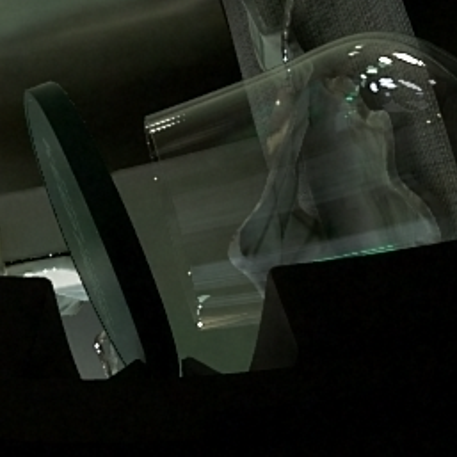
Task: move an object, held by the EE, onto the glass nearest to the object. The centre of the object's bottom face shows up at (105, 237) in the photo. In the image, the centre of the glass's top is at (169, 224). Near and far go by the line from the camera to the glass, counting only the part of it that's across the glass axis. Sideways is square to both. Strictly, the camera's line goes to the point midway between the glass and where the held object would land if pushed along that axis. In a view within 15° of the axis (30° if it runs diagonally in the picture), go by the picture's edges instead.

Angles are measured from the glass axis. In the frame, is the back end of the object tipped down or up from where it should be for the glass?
down

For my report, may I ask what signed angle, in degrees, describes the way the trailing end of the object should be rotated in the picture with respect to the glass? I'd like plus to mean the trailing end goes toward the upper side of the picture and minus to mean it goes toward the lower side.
+9°

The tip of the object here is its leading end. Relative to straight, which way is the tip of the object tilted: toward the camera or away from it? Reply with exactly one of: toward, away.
away

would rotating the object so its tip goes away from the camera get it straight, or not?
no

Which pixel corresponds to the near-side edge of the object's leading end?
(133, 224)

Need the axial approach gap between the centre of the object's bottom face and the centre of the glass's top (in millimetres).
19

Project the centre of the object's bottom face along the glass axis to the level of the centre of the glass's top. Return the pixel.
(174, 221)

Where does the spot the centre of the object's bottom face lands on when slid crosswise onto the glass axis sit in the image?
(110, 237)
